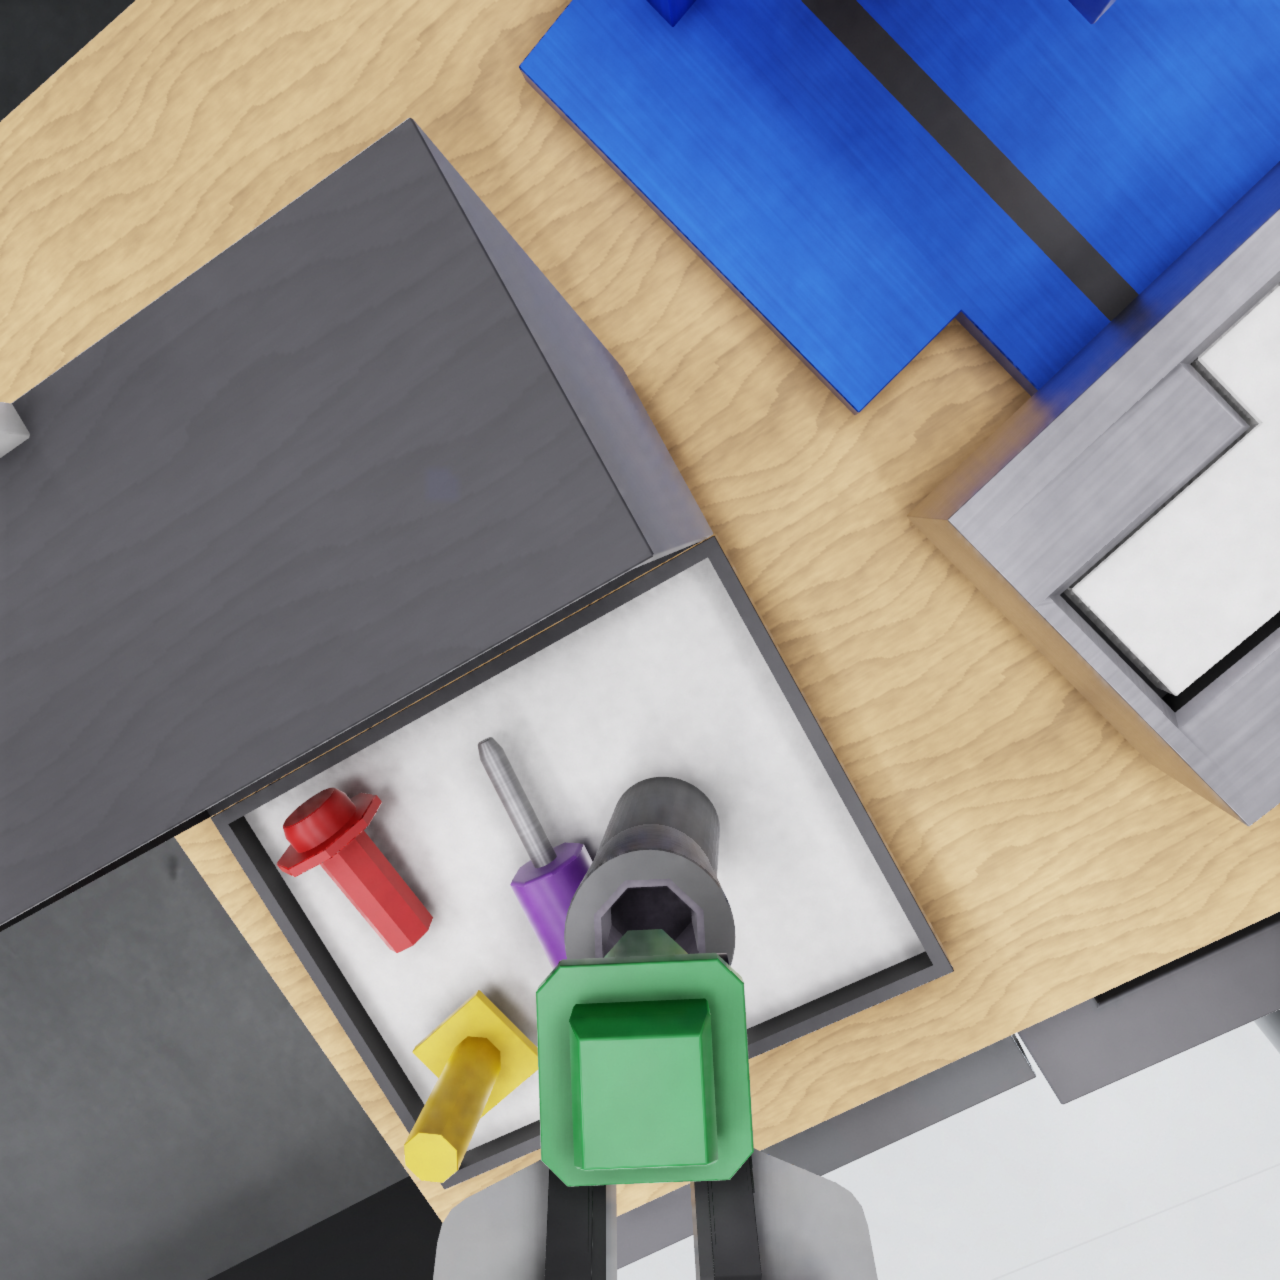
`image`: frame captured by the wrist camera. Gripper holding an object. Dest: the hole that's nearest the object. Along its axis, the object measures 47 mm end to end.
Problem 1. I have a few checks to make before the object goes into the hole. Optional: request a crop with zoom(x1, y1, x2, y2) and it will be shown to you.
zoom(510, 800, 810, 1100)
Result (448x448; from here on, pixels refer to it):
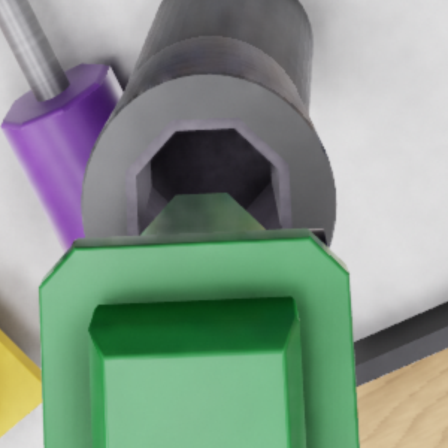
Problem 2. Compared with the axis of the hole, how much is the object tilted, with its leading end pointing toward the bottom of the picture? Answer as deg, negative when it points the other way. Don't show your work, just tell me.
-1
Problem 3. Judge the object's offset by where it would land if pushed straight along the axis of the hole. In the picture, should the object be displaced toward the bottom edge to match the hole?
No
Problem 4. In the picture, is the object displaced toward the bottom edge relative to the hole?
Yes
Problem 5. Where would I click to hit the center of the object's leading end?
(204, 257)
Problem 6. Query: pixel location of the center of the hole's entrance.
(208, 203)
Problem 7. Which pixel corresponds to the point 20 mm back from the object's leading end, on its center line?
(202, 320)
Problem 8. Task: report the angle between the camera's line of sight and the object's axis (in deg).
15
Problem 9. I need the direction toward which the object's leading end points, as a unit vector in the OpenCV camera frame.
[0.02, 0.11, 0.99]
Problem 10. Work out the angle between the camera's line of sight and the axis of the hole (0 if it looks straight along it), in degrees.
12
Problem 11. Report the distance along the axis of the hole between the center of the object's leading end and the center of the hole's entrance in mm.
Unclear from nearly end-on: about 3 to 19 mm. A look from the side would settle it.
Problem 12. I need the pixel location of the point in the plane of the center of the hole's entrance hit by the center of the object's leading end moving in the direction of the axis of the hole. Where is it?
(205, 232)
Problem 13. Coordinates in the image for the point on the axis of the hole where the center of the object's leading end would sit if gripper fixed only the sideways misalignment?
(207, 225)
